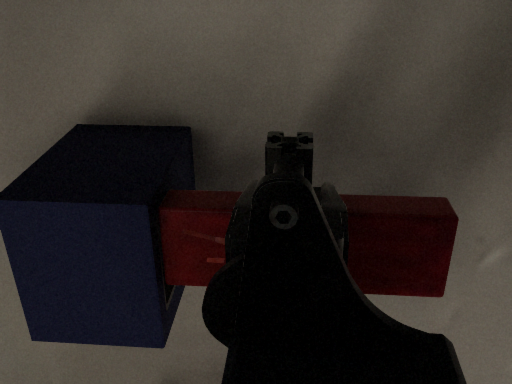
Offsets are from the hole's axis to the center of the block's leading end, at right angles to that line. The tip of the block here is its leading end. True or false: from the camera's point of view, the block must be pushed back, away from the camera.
True

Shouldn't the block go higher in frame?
No
